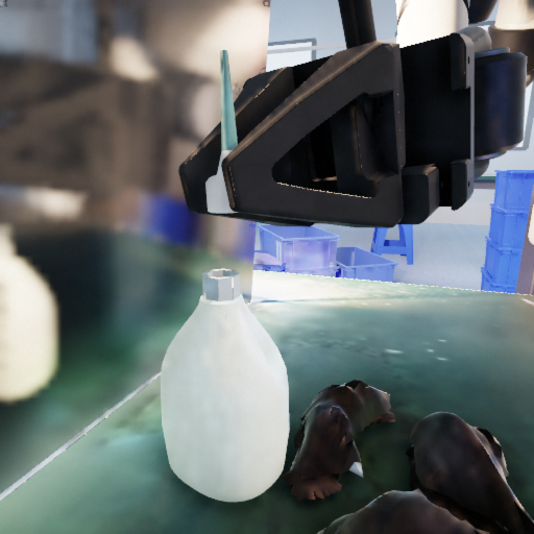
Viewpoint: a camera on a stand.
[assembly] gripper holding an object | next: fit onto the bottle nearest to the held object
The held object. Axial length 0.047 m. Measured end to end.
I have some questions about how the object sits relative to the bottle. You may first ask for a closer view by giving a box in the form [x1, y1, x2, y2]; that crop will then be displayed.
[120, 70, 370, 320]
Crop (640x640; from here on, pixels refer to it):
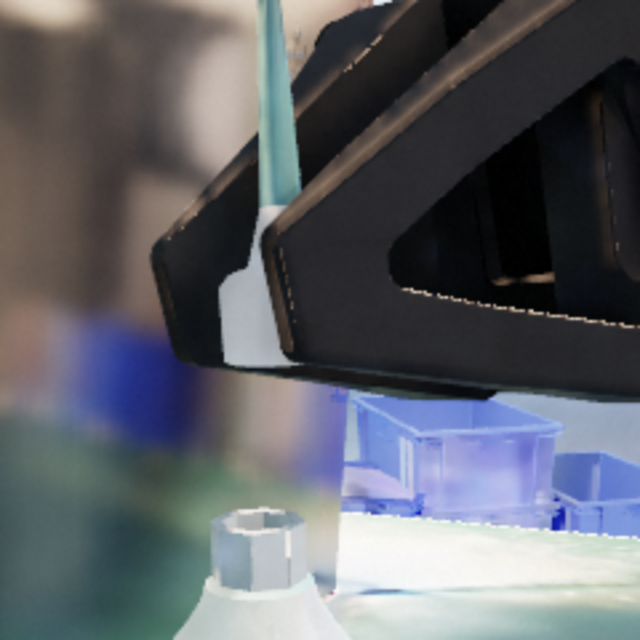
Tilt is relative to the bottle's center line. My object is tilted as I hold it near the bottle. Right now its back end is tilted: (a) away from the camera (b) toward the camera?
a
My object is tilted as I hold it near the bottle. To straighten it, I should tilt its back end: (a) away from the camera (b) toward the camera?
b
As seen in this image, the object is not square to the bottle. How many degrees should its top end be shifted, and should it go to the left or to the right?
2 degrees, to the right
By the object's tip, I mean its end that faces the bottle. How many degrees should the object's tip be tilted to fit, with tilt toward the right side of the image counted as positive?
-2°
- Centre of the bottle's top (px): [258, 520]
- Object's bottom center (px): [290, 361]
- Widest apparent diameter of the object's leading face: 132 px
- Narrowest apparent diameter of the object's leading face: 9 px
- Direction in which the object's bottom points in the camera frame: [0.04, 0.98, 0.21]
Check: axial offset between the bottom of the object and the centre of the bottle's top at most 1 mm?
No
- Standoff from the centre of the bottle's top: 20.7 mm
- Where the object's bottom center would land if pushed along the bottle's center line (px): [293, 522]
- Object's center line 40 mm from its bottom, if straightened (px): [283, 10]
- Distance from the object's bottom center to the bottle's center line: 4.7 mm
